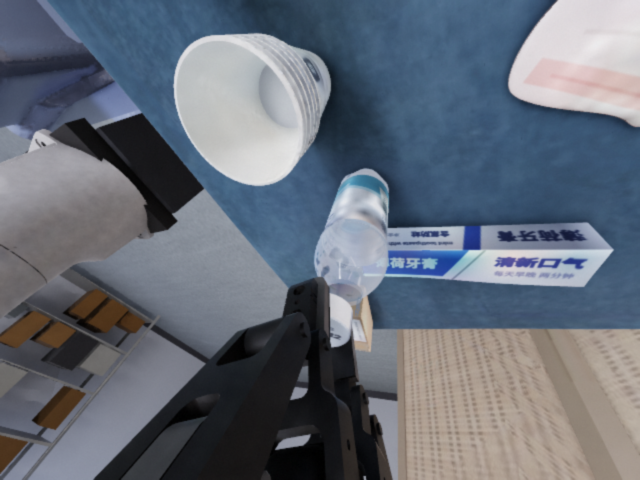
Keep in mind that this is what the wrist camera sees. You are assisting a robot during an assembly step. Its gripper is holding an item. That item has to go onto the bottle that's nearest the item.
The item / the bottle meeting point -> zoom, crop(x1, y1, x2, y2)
crop(270, 240, 380, 350)
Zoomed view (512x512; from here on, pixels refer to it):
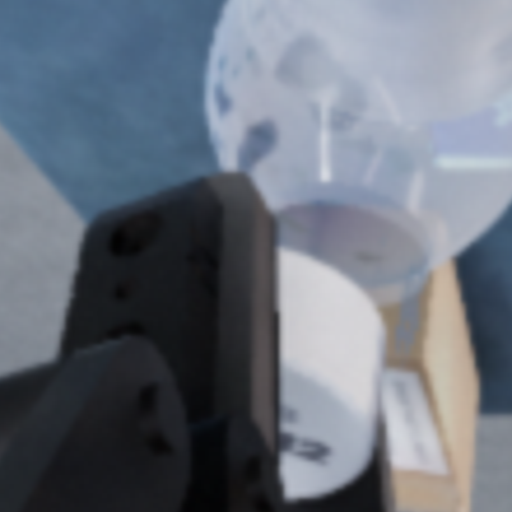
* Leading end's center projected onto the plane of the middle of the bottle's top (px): (280, 271)
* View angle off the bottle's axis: 60 degrees
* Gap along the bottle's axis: 7.3 mm
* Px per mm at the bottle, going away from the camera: 3.7
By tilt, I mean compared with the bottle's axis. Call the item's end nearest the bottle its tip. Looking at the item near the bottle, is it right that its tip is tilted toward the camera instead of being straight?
No
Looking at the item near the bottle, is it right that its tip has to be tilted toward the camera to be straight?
Yes
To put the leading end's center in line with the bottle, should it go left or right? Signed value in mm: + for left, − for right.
-7.8
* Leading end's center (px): (268, 319)
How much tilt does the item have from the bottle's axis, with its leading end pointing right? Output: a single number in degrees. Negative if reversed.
-1
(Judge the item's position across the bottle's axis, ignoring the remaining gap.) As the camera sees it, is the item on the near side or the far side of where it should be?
the near side
